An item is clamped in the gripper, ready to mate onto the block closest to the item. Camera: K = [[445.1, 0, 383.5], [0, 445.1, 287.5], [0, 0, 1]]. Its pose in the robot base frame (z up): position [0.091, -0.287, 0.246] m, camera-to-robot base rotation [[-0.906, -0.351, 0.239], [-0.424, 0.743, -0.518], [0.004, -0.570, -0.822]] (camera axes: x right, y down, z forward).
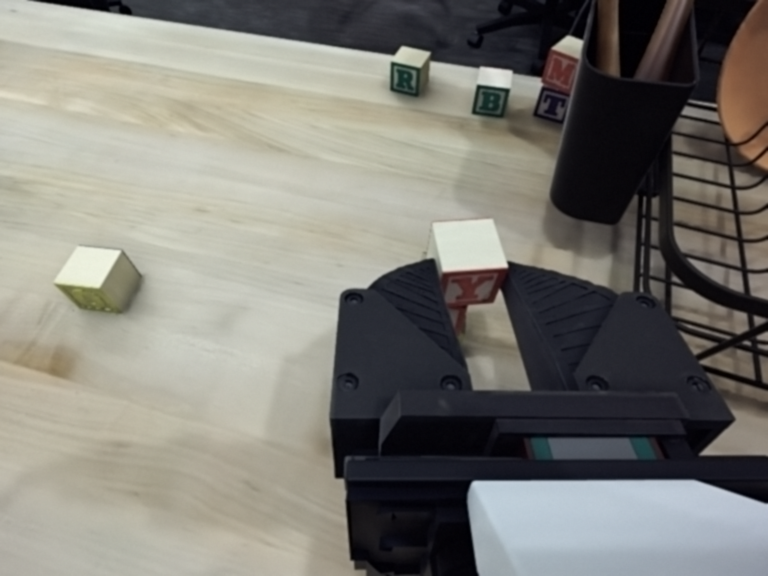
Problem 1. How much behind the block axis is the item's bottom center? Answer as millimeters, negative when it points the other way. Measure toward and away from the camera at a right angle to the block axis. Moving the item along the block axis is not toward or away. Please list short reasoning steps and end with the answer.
Bottom at (458, 280), block at (444, 278)
Gap along the axis ≈ 4.2 mm
Pushed straight on, it lands at (457, 285)
Its miss has a component of 3.6 px toward the viewer
Scale that way ≈ 1.56 px/mm
Offset = 3.6 / 1.56 = 2.3 mm
So: -2.3
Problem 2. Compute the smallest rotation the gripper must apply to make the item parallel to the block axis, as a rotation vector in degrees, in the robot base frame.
[0, 1, 0]
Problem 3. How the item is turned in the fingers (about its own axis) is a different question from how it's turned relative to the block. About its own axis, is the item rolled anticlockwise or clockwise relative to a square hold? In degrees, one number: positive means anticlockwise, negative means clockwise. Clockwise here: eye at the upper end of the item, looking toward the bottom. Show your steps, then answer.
Across its bottom, its midline runs from (430, 282) to (486, 278)
Square in the fingers, that would run from (429, 280) to (487, 280)
So it's rolled about 5° anticlockwise
So: 5
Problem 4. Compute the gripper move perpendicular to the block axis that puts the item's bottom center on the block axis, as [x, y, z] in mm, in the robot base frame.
[7.6, -0.9, 0.0]
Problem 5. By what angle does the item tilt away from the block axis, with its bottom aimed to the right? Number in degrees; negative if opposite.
-1
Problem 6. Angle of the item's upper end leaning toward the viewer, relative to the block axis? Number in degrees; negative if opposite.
1
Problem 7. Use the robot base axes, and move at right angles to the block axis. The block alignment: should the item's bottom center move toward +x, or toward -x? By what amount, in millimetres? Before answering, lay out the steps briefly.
Move to the right ≈ -7.3 mm, along [-0.98, -0.18, 0.00]
Move away from the viewer ≈ 2.3 mm, along [0.18, -0.98, 0.00]
x: -7.3 × -0.98 + 2.3 × 0.18 = 7.6 mm
So: 7.6 mm +x
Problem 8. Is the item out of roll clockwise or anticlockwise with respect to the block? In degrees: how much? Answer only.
21° anticlockwise
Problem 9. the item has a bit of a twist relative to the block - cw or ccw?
ccw
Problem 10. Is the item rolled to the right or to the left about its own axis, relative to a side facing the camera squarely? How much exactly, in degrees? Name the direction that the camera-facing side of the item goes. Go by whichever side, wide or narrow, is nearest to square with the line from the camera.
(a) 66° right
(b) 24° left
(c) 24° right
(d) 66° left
c
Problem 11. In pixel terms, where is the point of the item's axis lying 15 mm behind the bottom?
(463, 262)
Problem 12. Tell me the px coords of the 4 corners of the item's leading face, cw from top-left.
(425, 259), (480, 255), (493, 303), (435, 308)
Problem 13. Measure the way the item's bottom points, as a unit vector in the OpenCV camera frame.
[-0.02, 0.56, 0.83]
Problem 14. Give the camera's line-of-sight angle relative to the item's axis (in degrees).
36
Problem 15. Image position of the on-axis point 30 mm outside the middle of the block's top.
(451, 240)
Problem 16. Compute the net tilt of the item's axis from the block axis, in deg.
1
